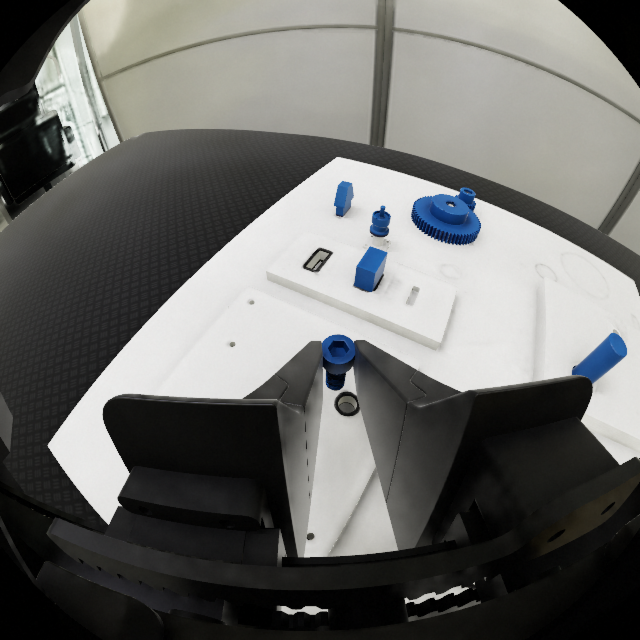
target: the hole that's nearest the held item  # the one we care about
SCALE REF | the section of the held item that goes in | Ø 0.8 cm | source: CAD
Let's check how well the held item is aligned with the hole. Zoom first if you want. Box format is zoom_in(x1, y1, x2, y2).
zoom_in(290, 340, 390, 440)
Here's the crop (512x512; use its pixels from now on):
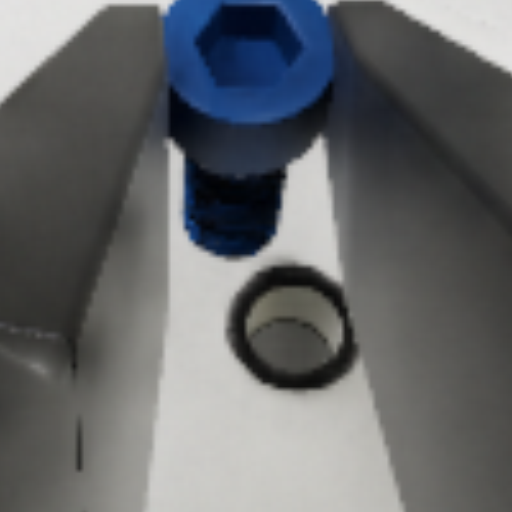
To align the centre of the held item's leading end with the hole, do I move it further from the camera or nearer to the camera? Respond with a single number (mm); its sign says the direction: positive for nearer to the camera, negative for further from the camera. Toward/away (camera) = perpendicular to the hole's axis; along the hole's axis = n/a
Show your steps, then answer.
Bottom at (230, 218), hole at (295, 327)
Gap along the axis ≈ 15.0 mm
Pushed straight in, it lands at (222, 288)
Its miss has a component of 26.8 px further from the camera
Scale that way ≈ 10.02 px/mm
Offset = 26.8 / 10.02 = 2.7 mm
Final answer: 2.7
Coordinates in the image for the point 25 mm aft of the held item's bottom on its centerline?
(246, 65)
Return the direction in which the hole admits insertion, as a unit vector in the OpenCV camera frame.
[0.00, 0.61, 0.79]
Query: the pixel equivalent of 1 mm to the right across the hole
11.0
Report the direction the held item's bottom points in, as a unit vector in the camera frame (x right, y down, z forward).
[0.00, 0.60, 0.80]
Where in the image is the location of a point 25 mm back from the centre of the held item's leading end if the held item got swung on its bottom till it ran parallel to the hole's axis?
(247, 63)
